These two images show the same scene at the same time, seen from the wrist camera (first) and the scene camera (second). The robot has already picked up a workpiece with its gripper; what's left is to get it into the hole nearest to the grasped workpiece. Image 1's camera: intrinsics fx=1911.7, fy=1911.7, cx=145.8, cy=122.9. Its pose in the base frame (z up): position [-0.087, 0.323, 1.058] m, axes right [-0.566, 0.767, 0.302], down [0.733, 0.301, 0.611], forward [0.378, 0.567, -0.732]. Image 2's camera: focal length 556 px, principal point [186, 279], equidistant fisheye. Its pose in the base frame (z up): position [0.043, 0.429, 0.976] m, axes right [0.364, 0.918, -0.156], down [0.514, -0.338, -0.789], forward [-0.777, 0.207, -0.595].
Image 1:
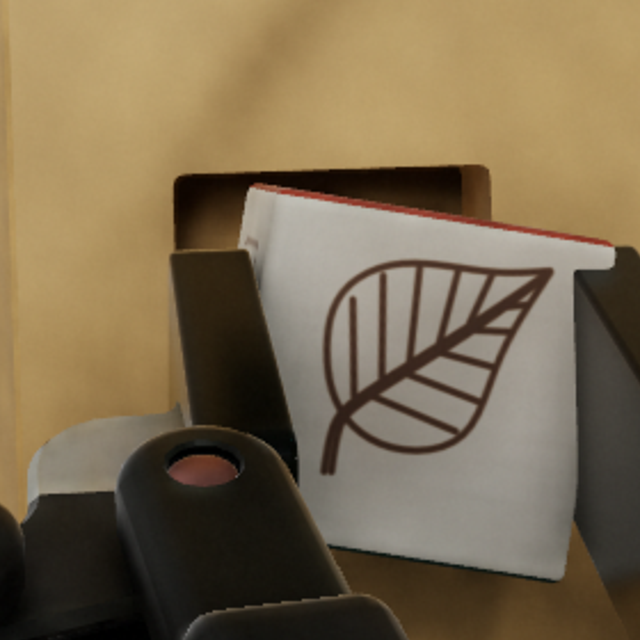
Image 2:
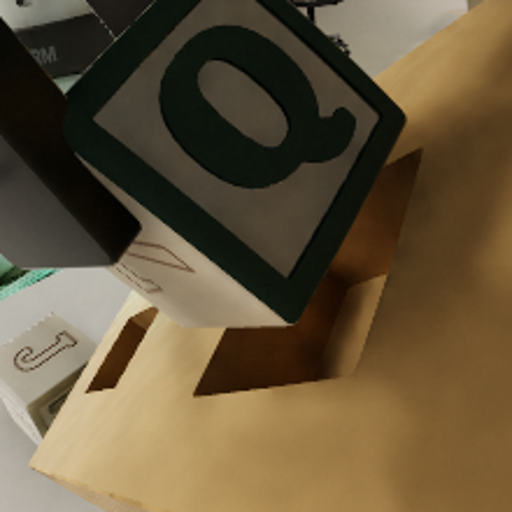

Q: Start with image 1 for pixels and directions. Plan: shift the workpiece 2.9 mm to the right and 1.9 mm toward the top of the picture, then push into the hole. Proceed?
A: No. That move goes the wrong way. Turn the workpiece 11 deg anticlockwise, as seen from its tail end. Shift the workpiece 2.9 mm to the left and 1.9 mm toward the top of the picture. Then push it straight in.

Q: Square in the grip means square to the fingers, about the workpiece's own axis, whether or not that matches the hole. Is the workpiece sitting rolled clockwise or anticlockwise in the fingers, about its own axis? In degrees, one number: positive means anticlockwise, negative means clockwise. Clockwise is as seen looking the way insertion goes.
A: -10
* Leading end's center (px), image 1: [370, 351]
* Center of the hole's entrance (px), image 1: [336, 328]
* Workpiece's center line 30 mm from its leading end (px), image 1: [421, 387]
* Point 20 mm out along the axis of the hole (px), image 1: [358, 347]
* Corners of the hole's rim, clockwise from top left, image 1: [171, 174], [489, 164], [501, 482], [182, 493]
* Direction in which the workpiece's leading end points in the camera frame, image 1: [-0.03, 0.01, 1.00]
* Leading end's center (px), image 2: [290, 233]
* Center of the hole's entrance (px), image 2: [304, 278]
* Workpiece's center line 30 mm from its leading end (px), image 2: [103, 77]
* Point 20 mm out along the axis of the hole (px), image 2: [184, 182]
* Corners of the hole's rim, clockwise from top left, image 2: [276, 226], [424, 143], [353, 375], [189, 398]
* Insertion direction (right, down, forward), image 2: [0.78, 0.58, 0.24]
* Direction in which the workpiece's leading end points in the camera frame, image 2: [0.77, 0.60, 0.23]
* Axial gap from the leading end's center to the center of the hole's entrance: 5.4 mm
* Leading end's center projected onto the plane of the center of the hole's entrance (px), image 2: [320, 258]
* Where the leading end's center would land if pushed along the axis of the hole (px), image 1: [363, 346]

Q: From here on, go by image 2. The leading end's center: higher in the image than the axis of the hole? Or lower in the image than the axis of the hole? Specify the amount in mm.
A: Higher, 3.4 mm

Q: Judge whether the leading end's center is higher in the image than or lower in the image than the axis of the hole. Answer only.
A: Higher
